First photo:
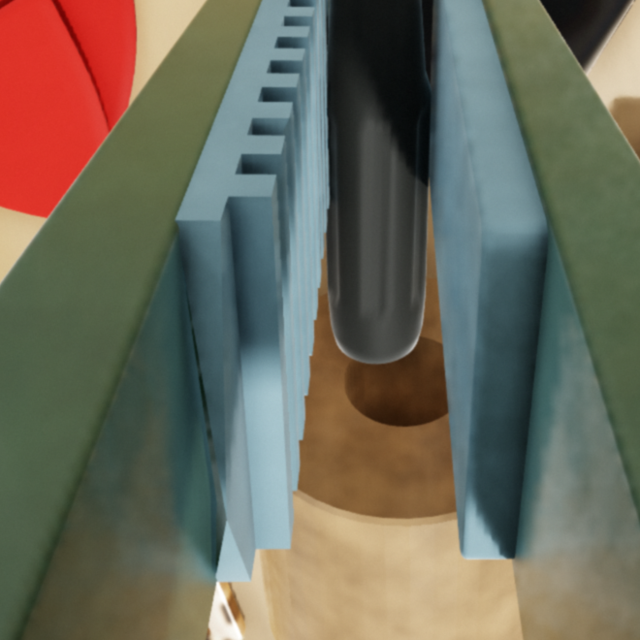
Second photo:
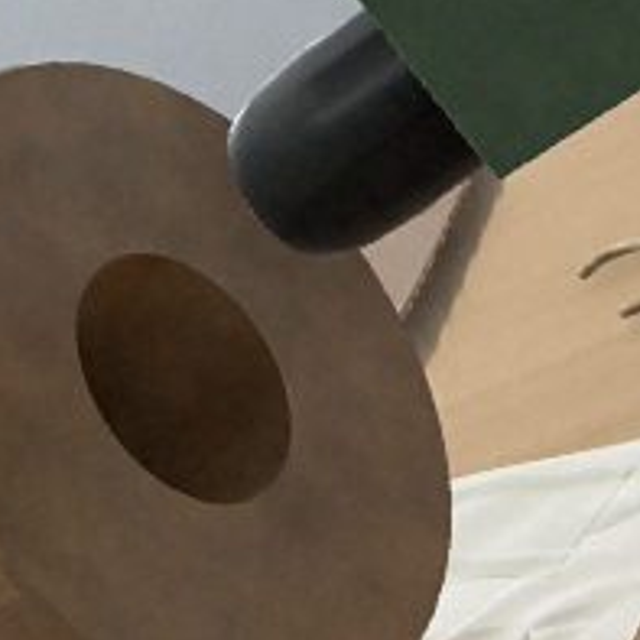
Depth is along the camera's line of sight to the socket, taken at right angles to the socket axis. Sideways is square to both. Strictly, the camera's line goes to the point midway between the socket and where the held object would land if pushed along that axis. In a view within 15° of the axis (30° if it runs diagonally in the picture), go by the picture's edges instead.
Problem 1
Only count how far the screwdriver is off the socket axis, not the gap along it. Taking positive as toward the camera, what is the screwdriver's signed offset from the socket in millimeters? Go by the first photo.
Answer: +4.9 mm

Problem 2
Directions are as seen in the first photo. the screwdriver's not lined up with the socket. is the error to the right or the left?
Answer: to the left

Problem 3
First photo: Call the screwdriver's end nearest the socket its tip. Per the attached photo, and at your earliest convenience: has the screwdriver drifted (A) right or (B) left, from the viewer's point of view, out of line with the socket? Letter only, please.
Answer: B

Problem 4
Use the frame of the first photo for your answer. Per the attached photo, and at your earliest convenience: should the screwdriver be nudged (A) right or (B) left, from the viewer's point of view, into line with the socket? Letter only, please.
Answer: A
